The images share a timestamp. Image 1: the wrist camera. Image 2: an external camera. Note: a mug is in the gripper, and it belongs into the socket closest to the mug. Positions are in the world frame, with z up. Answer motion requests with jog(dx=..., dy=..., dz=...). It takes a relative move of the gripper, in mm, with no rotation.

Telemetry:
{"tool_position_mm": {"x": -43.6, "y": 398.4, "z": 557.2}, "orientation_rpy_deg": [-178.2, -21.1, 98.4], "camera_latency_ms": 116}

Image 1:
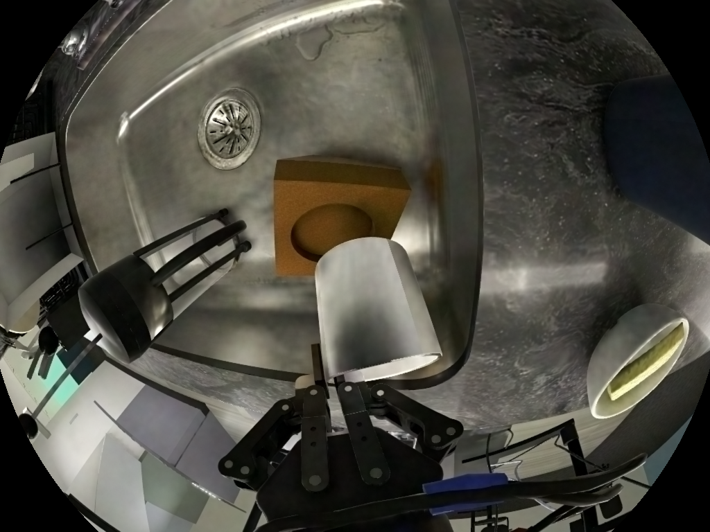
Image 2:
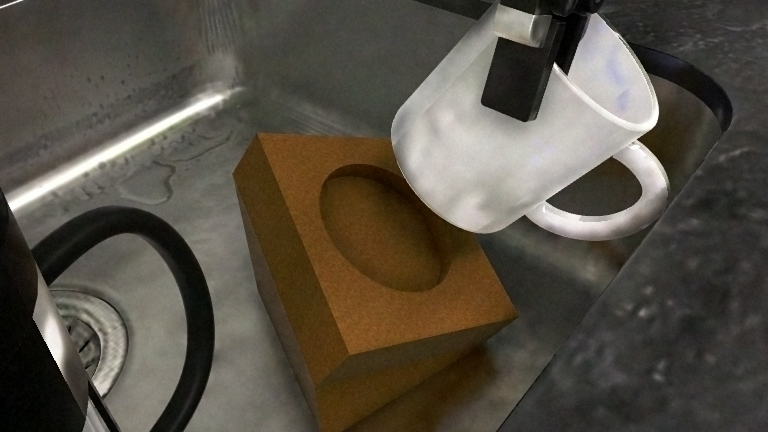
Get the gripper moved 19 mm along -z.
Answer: jog(dx=0.0, dy=0.0, dz=-19.0)
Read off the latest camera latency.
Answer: 116 ms
